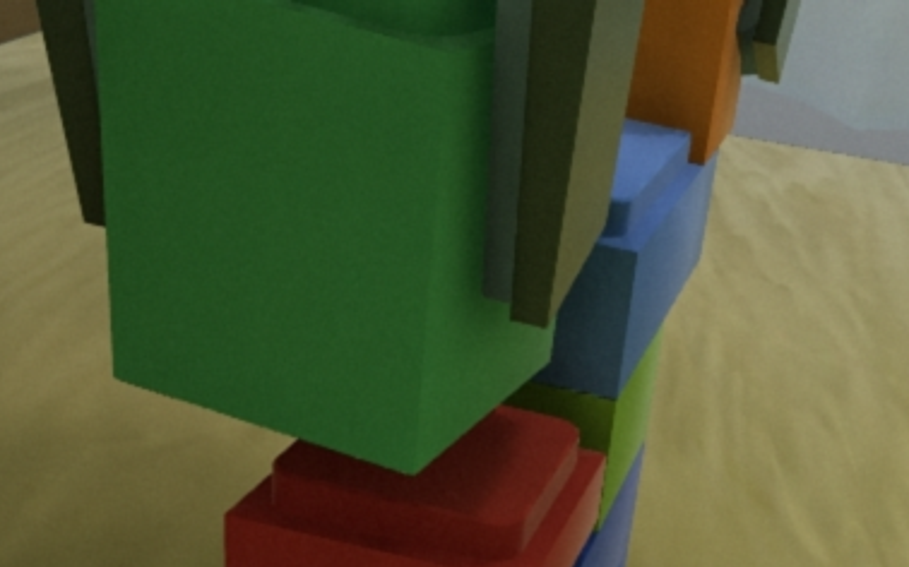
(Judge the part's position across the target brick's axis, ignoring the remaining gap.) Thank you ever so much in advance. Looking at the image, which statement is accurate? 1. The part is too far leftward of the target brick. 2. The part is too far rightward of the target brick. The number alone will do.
1
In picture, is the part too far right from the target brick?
No
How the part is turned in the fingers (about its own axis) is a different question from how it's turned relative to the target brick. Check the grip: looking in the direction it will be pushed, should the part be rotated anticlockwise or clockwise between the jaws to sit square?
It should be rotated anticlockwise between the jaws.
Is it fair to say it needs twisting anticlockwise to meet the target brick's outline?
Yes
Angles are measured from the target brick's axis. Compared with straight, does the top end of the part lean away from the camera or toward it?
toward
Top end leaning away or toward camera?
toward
